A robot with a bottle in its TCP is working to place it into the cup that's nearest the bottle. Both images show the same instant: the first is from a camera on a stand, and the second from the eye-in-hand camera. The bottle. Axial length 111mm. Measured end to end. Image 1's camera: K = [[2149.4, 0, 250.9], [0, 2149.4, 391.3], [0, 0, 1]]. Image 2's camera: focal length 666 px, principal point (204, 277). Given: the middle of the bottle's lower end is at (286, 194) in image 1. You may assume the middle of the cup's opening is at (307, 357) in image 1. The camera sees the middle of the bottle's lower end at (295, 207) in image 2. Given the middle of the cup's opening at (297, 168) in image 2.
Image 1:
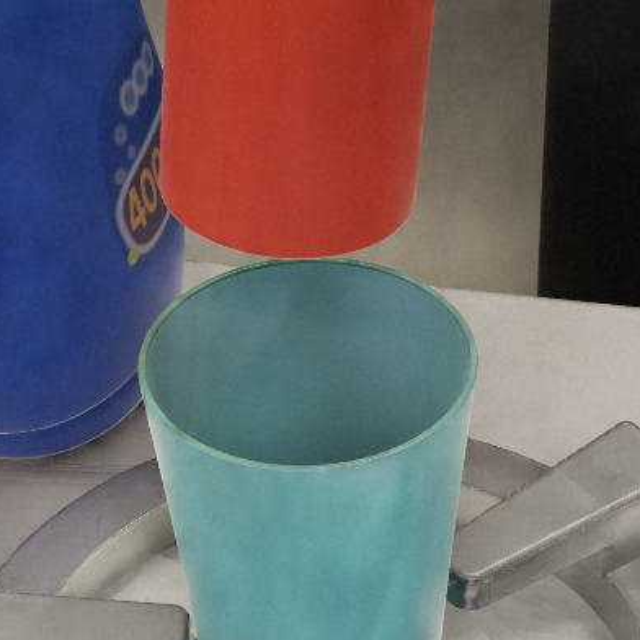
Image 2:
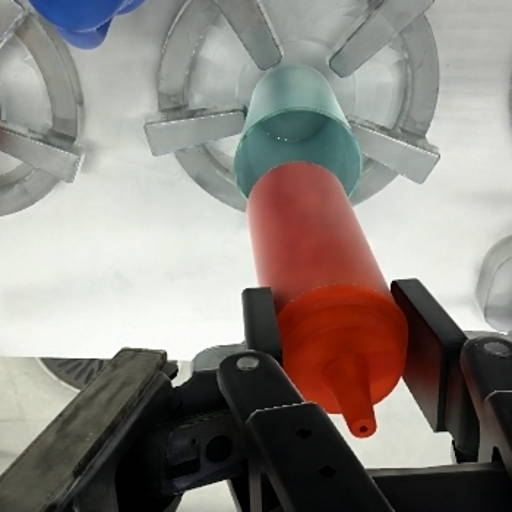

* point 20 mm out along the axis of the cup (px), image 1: (302, 245)
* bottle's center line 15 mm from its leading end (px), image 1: (293, 96)
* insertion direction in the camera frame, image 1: [0.05, 0.77, 0.64]
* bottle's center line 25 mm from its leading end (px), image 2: (305, 239)
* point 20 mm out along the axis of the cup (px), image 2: (299, 193)
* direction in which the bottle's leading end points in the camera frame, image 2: [-0.01, -0.50, 0.86]
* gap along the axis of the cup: 29.0 mm
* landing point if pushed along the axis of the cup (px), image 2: (292, 170)
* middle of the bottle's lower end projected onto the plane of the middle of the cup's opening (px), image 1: (293, 359)
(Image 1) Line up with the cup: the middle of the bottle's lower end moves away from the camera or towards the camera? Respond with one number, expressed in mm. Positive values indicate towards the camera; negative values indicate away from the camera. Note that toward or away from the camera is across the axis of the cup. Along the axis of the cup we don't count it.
-0.4
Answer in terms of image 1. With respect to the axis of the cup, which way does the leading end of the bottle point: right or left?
left
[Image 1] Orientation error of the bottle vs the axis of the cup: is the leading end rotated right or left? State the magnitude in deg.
5.5° left
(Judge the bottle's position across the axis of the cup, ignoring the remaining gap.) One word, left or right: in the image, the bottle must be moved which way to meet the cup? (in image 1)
right
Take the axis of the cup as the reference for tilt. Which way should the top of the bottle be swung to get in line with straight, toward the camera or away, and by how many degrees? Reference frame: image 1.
Toward the camera, 4.0°
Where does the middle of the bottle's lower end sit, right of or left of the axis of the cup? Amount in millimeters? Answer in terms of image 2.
1.9 mm left
